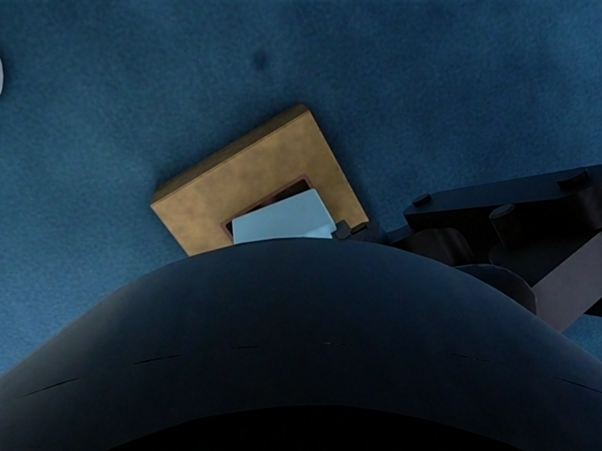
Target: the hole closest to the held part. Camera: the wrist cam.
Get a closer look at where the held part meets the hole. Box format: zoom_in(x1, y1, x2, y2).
zoom_in(120, 100, 350, 330)
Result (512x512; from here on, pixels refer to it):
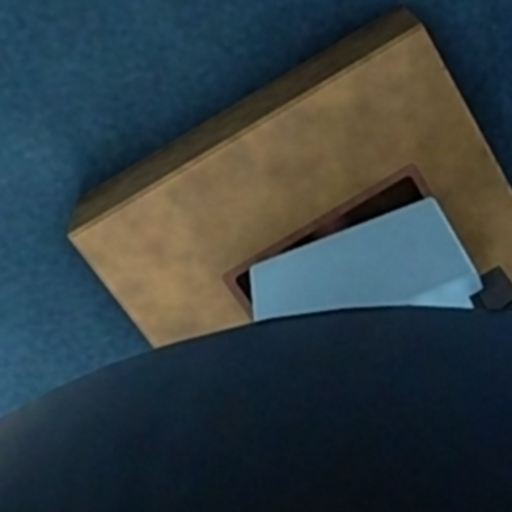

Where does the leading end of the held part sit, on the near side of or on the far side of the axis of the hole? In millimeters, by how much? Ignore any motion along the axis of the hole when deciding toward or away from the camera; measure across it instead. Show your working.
Leading end at [373, 312], hole at [371, 303]
Gap along the axis ≈ 3.8 mm
Pushed straight in, it lands at [370, 303]
Its miss has a component of 0.5 px to the near side
Scale that way ≈ 4.72 px/mm
Offset = 0.5 / 4.72 = 0.1 mm
Final answer: near side, 0.1 mm

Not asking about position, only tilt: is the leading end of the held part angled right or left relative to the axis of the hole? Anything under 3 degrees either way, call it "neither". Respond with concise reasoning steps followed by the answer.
Leading end at [373, 312]
10 mm back along its center line: [381, 335]
If it were straight, that would be at [382, 335]
The difference has a component of 0.9 px left
At about 5.61 px/mm, that's 0.9 / 5.61 = 0.2 mm
Its tail end leans asin(0.2 / 10) = 1° that way, so its leading end points right
Final answer: neither

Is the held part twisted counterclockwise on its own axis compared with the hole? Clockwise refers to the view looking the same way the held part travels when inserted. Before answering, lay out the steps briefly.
Across its leading end, its midline runs from [284, 346] to [462, 277]
Matched to the hole, that would run from [291, 359] to [456, 264]
So it's rolled about 10° clockwise
Final answer: no
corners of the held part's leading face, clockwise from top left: [248, 265], [432, 194], [490, 355], [318, 421]
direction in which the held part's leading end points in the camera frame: [-0.16, -0.39, 0.91]
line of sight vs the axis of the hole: 26 degrees
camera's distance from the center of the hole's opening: 20.9 cm
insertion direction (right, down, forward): [-0.18, -0.39, 0.90]
